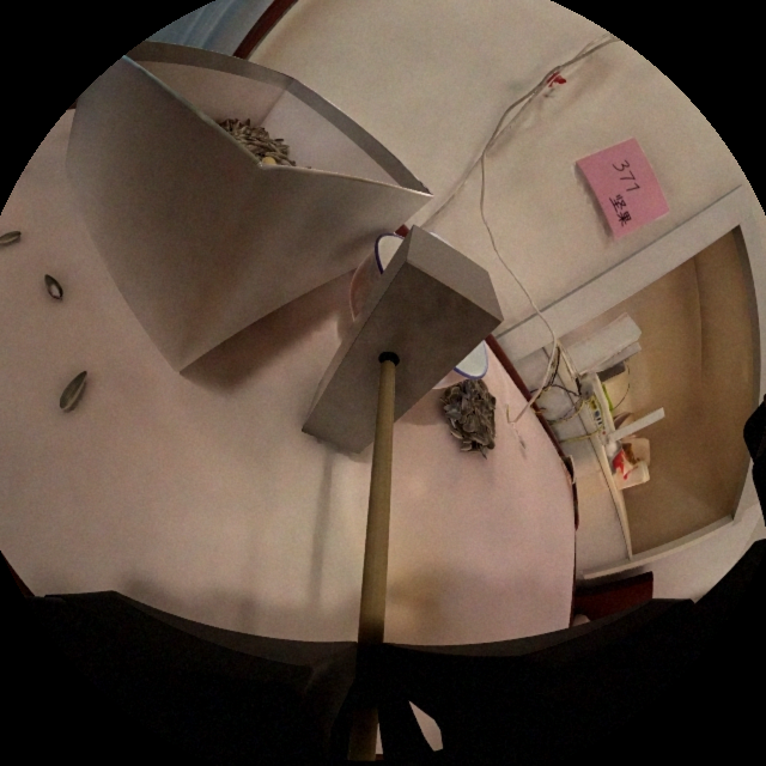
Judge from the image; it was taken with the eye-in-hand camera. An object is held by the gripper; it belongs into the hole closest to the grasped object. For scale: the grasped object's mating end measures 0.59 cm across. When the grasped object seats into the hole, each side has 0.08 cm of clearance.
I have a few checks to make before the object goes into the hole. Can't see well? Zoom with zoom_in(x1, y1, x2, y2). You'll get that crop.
zoom_in(330, 320, 450, 440)
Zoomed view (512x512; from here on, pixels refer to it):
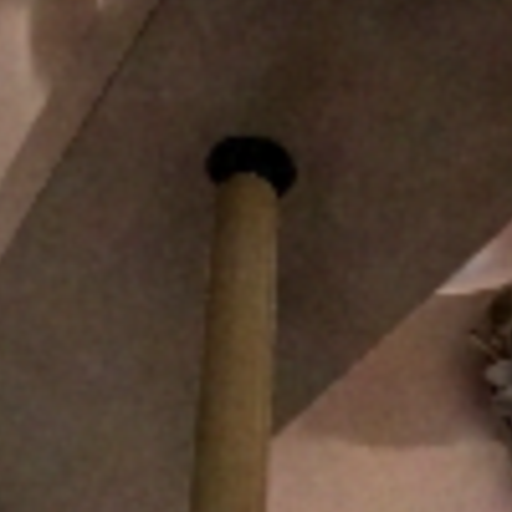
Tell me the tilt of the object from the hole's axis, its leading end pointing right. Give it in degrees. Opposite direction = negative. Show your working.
Leading end at [246, 186]
20 mm back along its center line: [235, 376]
If it were straight, that would be at [213, 359]
The difference has a component of 25.4 px right
At about 12.55 px/mm, that's 25.4 / 12.55 = 2.0 mm
Its rear end leans asin(2.0 / 20) = 6° that way, so its leading end points left
Final answer: -6
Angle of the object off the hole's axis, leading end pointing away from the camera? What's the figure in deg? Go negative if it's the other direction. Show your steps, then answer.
If it were straight, the object would be seen about 45° from end-on
It's seen about 50° from end-on
Its rear end leans 50 - 45 = 5° farther from the camera, so its leading end points closer to the camera
Final answer: -5
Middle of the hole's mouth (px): [251, 169]
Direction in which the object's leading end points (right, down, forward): [0.06, -0.81, 0.58]
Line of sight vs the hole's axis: 44°
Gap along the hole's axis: 1.6 mm
